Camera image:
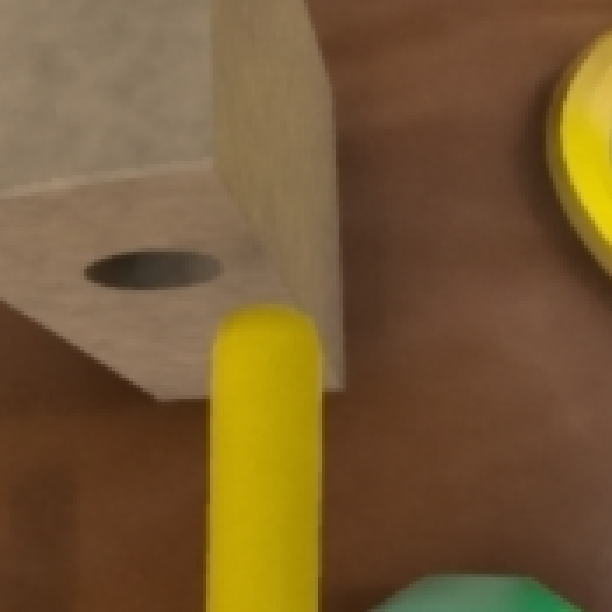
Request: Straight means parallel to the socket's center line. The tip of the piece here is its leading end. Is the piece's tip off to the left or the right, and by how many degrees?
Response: The right, 3.4°
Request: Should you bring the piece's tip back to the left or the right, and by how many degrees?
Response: The left, 3.4°
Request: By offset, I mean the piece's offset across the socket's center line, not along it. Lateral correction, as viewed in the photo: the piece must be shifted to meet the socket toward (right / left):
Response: Left
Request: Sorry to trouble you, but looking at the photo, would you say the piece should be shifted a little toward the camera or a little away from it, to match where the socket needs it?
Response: away
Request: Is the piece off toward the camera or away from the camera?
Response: toward the camera
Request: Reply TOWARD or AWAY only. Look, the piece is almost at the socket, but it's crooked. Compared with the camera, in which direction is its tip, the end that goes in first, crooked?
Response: AWAY
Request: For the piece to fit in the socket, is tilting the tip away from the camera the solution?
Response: No
